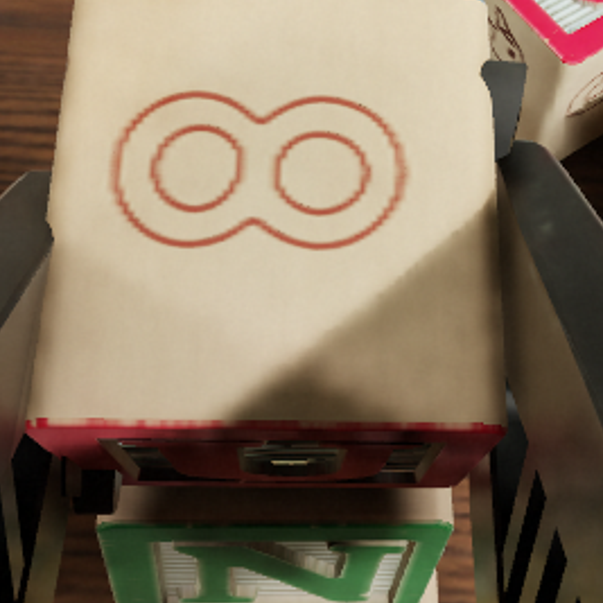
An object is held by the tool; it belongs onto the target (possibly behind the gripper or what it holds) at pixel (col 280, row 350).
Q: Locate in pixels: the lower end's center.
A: [280, 301]
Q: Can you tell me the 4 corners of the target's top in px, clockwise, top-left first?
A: [130, 197], [432, 203], [456, 528], [94, 529]
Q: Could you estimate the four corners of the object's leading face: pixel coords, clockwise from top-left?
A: [124, 135], [445, 141], [455, 489], [88, 486]
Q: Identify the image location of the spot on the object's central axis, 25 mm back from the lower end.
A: [275, 210]
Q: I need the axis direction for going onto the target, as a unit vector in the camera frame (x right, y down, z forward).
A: [-0.09, 0.64, 0.76]
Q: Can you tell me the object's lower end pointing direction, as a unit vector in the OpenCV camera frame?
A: [-0.05, 0.47, 0.88]
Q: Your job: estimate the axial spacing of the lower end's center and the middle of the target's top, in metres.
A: 0.006 m
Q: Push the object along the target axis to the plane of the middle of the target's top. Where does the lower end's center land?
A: [277, 331]
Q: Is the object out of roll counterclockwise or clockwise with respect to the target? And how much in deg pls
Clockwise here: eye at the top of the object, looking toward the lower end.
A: clockwise, 1°
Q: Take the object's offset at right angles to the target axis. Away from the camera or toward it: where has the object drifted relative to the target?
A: Away from it
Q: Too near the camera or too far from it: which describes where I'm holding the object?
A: Too far from it.
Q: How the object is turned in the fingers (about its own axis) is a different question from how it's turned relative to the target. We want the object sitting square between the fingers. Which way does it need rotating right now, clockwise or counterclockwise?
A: It needs rotating counterclockwise, by 2°.
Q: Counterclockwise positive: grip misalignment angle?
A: -2°
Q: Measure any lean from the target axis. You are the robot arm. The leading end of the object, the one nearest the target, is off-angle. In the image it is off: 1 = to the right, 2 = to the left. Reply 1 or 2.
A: 1
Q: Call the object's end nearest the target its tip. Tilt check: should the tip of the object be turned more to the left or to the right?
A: left
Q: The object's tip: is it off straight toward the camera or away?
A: Away, by 12°.
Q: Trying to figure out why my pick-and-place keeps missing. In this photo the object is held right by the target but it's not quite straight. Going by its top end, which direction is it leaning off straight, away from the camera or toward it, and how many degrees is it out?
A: Toward the camera, 12°
